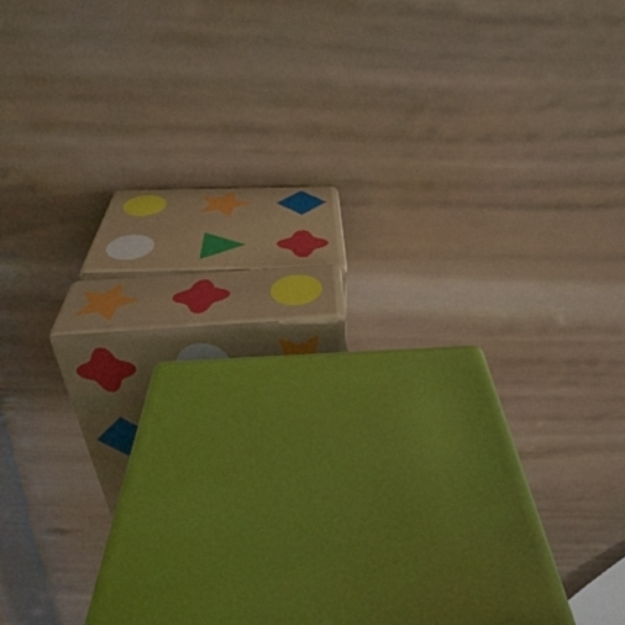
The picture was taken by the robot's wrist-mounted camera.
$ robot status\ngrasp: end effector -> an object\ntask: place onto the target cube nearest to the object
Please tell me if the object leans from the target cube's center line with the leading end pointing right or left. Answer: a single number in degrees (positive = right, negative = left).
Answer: +1
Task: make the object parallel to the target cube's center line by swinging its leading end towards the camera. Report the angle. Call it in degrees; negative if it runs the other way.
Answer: +2
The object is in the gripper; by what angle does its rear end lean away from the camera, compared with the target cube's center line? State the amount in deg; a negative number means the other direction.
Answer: -2
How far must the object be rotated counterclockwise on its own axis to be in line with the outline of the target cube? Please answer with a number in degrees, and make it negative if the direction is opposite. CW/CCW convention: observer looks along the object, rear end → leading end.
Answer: 0
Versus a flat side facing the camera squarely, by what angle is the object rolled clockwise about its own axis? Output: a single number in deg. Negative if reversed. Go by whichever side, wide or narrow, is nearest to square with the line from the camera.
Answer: -1
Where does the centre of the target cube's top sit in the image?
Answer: (216, 431)
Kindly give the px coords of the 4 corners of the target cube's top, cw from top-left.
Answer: (44, 335), (346, 315), (355, 508), (110, 525)
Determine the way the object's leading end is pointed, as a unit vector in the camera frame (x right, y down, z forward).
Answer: [-0.03, -0.53, 0.85]
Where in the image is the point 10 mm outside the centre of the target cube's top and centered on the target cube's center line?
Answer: (212, 470)
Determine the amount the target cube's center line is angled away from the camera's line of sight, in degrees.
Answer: 47°
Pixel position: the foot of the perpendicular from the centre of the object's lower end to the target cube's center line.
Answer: (212, 467)
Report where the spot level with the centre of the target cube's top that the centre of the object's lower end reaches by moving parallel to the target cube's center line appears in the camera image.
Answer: (323, 428)
